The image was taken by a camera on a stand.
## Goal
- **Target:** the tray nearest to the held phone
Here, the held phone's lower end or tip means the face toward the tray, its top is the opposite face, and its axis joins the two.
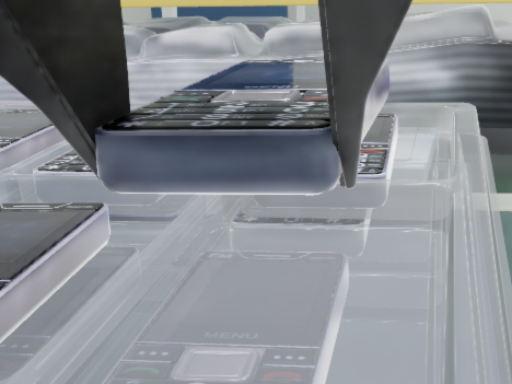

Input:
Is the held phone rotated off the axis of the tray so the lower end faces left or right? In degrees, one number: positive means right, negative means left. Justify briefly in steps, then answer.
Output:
Lower end at [277, 137]
10 mm back along its center line: [275, 101]
If it were straight, that would be at [275, 101]
The difference has a component of 0.3 px left
At about 3.75 px/mm, that's 0.3 / 3.75 = 0.1 mm
Its top leans asin(0.1 / 10) = 1° that way, so its lower end points right
Answer: 1
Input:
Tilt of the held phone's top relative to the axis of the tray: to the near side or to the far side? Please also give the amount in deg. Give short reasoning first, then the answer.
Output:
If it were straight, the held phone would be seen about 77° from end-on
It's seen about 78° from end-on
Its top leans 78 - 77 = 1° to the far side, so its lower end points to the near side
Answer: far side, 1°
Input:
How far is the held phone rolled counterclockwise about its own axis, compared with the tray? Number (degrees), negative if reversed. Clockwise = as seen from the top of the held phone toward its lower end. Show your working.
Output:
Across its lower end, its midline runs from [190, 137] to [367, 137]
Matched to the tray, that would run from [189, 138] to [367, 137]
So it's rolled about 1° clockwise
Answer: -1
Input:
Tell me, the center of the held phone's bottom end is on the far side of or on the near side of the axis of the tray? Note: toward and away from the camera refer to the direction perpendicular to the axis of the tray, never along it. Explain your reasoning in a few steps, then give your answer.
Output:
Lower end at [277, 137], tray at [300, 258]
Gap along the axis ≈ 30.3 mm
Pushed straight in, it lands at [282, 243]
Its miss has a component of 15.8 px to the far side
Scale that way ≈ 1.33 px/mm
Offset = 15.8 / 1.33 = 11.9 mm
Answer: far side
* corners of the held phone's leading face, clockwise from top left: [97, 197], [245, 102], [388, 100], [332, 199]
